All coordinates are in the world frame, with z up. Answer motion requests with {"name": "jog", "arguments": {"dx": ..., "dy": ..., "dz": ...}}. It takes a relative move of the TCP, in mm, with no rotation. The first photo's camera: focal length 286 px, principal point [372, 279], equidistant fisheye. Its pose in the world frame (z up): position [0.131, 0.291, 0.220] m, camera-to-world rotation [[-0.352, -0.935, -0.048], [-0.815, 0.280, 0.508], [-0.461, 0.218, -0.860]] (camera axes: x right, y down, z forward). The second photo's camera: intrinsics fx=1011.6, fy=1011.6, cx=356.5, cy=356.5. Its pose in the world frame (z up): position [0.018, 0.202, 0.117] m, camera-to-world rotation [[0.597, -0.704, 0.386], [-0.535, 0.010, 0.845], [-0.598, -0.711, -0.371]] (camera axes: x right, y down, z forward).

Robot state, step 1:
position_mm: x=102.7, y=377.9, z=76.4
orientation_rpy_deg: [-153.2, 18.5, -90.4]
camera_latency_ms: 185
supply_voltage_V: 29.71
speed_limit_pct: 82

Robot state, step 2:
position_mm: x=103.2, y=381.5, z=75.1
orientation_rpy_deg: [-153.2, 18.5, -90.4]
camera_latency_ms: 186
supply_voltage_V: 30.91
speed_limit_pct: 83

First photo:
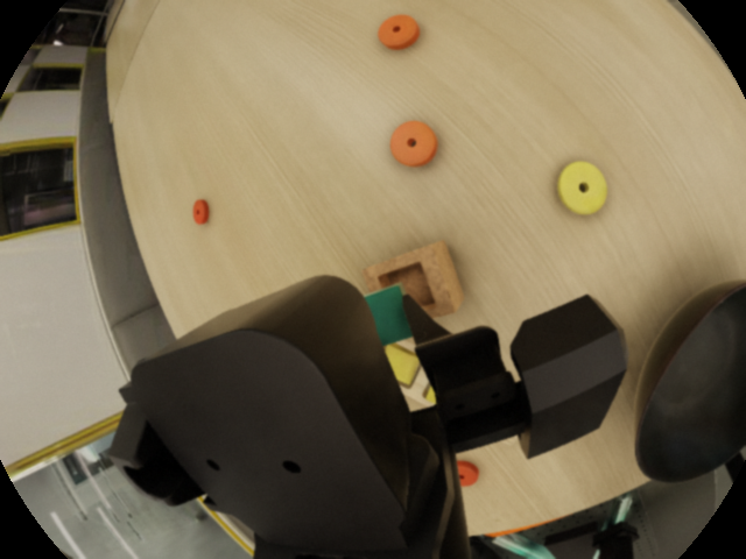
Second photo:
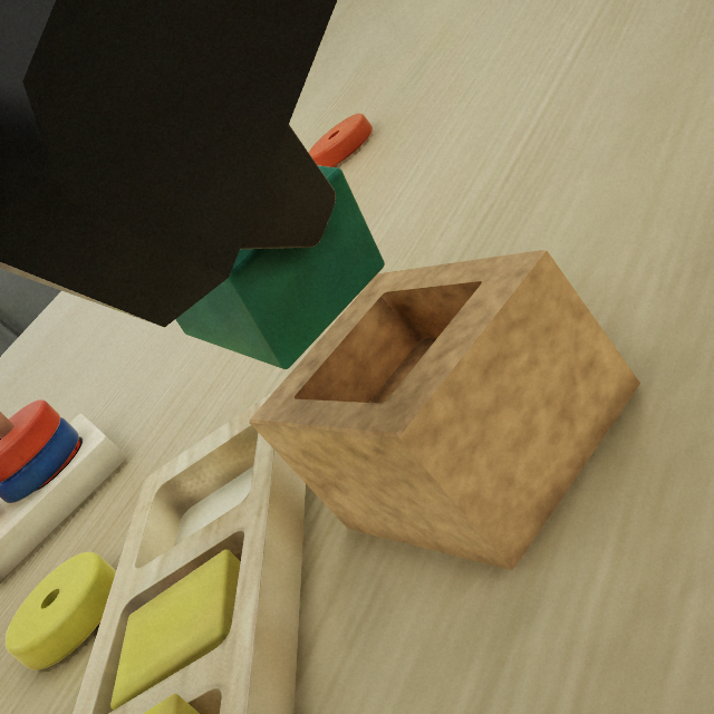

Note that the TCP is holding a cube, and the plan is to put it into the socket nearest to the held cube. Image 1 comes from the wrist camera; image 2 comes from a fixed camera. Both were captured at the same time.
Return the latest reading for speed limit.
83%
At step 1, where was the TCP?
x=102.7, y=377.9, z=76.4
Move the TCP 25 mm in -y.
{"name": "jog", "arguments": {"dx": 0.0, "dy": -25.0, "dz": 0.0}}
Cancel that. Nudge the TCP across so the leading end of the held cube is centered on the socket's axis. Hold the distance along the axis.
{"name": "jog", "arguments": {"dx": 7.0, "dy": -10.0, "dz": 0.0}}
